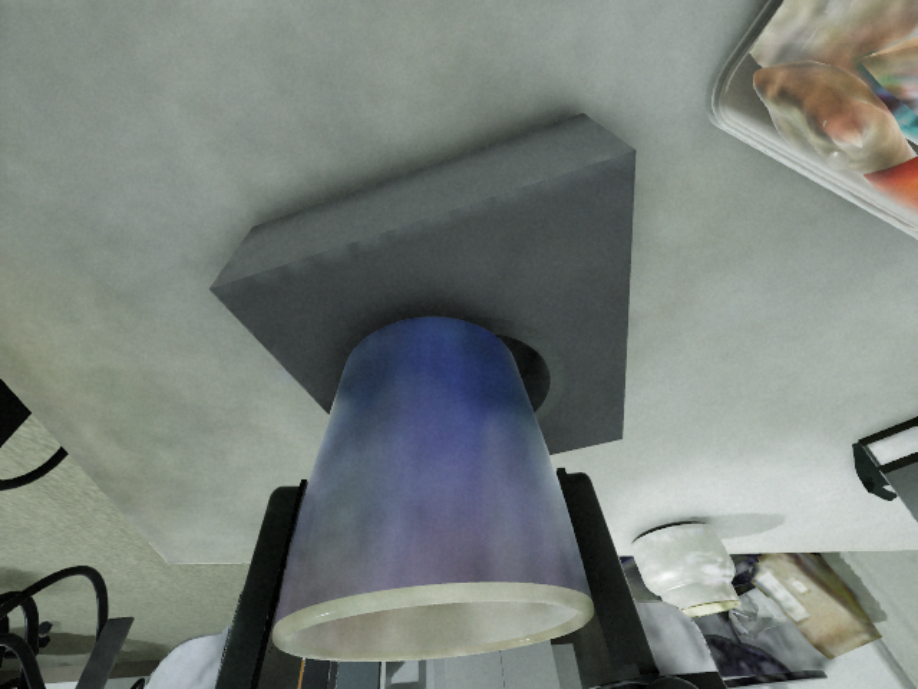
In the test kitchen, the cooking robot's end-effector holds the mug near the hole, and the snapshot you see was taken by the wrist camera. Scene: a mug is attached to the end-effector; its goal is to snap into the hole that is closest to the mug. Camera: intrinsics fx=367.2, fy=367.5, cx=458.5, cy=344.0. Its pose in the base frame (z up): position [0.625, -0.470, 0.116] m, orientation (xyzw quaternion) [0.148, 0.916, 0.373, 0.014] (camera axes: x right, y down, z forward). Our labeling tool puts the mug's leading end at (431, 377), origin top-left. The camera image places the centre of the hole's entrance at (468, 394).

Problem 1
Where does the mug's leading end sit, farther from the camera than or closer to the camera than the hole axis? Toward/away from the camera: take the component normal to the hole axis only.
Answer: closer
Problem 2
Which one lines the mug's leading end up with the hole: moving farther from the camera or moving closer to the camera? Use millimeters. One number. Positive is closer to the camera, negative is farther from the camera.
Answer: -13.5
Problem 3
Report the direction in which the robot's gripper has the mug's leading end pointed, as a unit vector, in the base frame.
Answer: [-0.01, 0.00, -1.00]
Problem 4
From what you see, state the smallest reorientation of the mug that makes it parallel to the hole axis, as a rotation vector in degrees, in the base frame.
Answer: [0, -1, 0]
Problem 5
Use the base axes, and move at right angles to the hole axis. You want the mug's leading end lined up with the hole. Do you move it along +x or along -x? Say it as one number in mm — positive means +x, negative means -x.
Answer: -8.1
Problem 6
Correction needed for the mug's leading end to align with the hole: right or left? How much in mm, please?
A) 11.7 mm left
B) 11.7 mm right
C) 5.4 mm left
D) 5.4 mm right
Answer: B
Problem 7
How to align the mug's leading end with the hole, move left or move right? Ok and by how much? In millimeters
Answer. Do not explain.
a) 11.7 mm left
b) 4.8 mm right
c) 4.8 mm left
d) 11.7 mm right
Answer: d
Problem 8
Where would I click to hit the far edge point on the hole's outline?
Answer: (469, 439)
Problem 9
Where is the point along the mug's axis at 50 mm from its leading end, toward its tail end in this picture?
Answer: (436, 545)
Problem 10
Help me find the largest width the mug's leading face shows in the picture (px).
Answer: 167 px
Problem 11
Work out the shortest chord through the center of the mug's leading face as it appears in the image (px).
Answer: 110 px
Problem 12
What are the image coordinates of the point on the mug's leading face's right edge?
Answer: (513, 370)
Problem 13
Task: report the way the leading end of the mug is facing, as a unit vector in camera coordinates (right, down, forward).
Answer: [-0.07, -0.69, 0.72]
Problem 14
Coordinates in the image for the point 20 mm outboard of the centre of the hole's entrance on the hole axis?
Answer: (474, 444)
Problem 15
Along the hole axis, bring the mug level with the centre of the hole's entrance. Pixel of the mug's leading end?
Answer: (431, 372)
